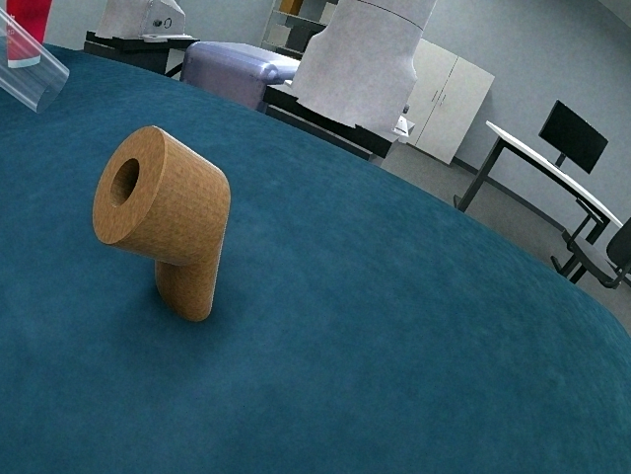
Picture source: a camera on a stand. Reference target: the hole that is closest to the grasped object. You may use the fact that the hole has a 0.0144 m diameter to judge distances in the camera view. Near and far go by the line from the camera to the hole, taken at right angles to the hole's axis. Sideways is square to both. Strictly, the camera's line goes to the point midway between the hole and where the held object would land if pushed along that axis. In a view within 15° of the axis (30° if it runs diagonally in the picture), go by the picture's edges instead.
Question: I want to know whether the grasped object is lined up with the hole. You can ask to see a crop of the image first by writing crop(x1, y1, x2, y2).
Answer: crop(0, 0, 290, 290)
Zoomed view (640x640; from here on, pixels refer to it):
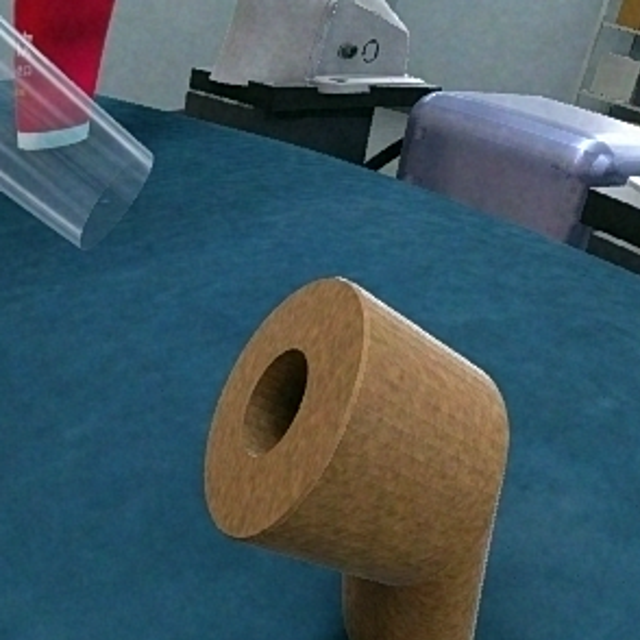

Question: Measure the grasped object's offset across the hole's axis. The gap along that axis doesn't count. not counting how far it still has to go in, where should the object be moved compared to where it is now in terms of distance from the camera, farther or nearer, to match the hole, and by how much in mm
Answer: farther, 8.7 mm

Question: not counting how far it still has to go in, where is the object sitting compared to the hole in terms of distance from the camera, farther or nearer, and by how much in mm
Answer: nearer, 8.7 mm

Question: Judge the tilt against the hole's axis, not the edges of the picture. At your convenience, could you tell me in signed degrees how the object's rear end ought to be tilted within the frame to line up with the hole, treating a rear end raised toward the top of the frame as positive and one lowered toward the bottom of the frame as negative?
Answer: -5°

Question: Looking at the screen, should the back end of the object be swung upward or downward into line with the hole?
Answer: downward

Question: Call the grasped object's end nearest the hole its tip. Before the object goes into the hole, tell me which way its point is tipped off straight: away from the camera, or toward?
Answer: Away

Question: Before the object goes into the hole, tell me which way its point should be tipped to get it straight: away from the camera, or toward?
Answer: Toward

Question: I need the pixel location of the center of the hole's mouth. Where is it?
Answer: (273, 401)

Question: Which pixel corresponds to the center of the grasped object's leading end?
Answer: (114, 200)

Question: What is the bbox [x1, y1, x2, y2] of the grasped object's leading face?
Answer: [79, 152, 153, 250]

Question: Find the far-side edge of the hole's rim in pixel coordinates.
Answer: (253, 388)

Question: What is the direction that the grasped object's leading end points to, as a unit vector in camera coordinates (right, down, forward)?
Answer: [0.21, 0.27, 0.94]

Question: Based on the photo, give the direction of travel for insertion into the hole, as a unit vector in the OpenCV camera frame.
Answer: [0.39, 0.26, 0.88]

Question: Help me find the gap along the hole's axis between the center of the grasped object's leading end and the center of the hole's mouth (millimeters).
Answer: 31.8 mm

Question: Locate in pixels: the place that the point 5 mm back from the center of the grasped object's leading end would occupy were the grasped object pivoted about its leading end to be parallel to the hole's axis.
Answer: (75, 175)

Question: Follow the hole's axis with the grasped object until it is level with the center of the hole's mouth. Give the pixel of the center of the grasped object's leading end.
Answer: (342, 338)

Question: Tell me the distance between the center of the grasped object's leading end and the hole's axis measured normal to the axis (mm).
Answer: 13.7 mm

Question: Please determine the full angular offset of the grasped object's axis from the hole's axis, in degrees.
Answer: 11°
